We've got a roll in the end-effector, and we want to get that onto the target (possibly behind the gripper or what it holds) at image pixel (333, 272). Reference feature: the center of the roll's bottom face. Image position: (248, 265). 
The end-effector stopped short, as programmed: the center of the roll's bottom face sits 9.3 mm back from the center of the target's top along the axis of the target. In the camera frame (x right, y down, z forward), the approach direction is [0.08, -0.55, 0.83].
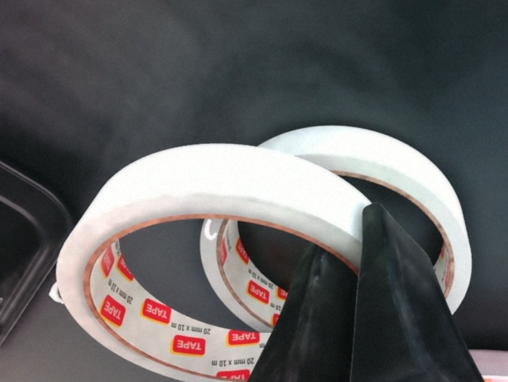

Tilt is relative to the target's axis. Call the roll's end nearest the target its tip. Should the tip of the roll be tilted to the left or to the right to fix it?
The tip should be tilted to the right.
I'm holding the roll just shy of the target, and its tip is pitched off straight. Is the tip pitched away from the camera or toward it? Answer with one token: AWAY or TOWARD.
TOWARD
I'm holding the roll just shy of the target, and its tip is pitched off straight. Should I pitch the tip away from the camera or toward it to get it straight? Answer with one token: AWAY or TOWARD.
AWAY
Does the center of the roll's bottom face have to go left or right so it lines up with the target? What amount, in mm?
26.6 mm right
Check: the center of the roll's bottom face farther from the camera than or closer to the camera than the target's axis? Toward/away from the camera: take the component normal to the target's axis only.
Closer
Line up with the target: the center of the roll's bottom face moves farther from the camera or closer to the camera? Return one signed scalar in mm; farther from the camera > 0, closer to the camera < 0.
+2.8
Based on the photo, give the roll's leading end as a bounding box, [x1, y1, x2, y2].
[90, 142, 397, 344]
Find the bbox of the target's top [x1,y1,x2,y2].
[198, 153, 470, 355]
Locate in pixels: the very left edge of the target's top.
(198, 237)
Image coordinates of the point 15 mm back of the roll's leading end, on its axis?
(238, 307)
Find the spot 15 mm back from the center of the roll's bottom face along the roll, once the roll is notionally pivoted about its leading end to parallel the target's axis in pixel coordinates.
(233, 303)
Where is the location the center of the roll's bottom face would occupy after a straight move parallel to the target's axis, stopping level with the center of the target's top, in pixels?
(256, 245)
